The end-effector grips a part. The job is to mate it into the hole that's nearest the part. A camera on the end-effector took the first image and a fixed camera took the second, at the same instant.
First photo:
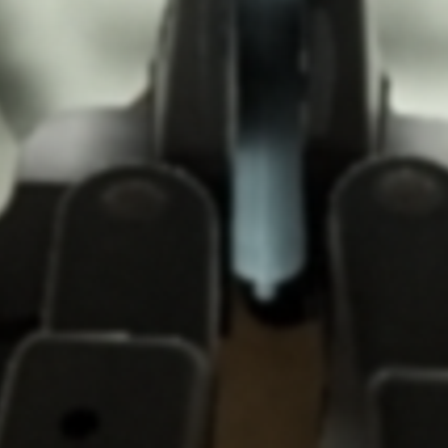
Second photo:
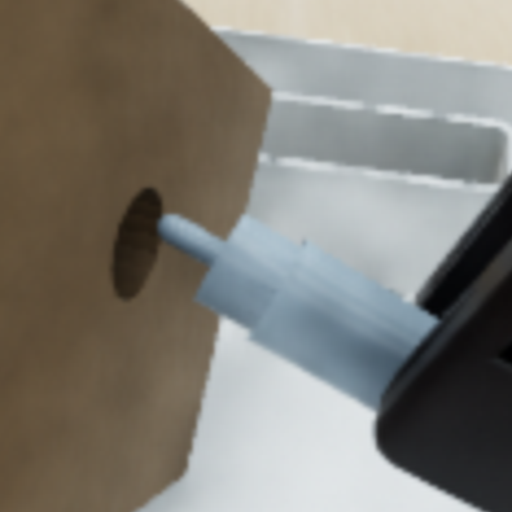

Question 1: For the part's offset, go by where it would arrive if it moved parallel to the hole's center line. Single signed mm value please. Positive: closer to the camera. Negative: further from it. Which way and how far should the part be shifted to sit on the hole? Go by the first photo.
-1.5
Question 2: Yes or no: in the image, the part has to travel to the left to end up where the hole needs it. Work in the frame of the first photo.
No
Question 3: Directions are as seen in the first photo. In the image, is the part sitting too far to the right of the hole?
No
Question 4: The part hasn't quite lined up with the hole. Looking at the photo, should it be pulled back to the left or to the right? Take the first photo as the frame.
It should be pulled back to the right.
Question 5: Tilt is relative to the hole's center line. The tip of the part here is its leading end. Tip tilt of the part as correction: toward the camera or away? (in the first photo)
As correction, the tip should be tilted 22° away from the camera.
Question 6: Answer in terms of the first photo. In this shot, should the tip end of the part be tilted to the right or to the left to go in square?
It should be tilted to the right.
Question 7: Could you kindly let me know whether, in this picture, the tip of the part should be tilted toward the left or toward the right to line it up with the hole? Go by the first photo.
The tip should be tilted toward the right.
